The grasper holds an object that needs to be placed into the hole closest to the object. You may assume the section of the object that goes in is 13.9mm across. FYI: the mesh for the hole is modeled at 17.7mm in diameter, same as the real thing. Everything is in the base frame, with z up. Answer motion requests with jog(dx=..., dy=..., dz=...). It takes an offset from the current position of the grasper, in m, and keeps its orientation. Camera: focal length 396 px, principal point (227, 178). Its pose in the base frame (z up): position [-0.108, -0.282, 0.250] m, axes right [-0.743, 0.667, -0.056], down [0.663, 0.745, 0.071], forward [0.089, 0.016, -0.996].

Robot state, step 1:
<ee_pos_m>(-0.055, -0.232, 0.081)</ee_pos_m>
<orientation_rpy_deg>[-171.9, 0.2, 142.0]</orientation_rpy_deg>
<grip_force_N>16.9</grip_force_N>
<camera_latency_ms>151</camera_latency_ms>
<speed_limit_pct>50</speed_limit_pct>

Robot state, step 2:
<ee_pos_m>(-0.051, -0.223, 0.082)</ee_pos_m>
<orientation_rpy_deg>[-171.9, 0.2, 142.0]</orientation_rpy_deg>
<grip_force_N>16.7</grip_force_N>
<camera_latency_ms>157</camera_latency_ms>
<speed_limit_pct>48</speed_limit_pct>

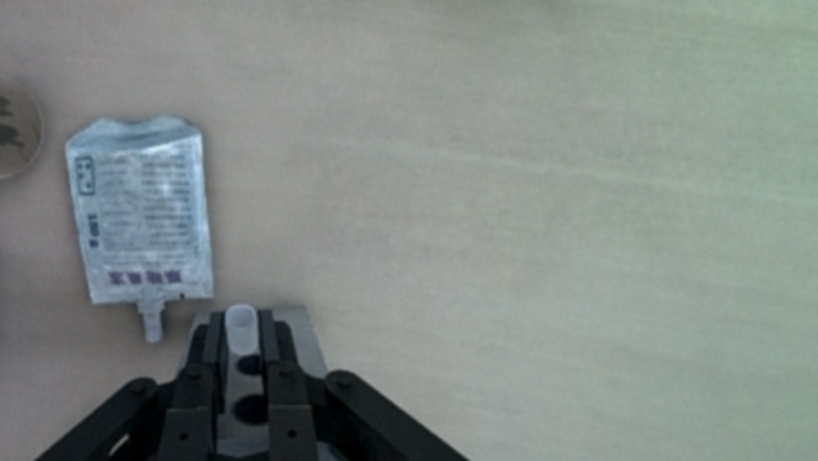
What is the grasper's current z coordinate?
0.082 m

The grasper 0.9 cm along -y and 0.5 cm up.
jog(dx=0.000, dy=-0.009, dz=0.005)

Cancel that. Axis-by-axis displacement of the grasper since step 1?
(0.004, 0.009, 0.001)
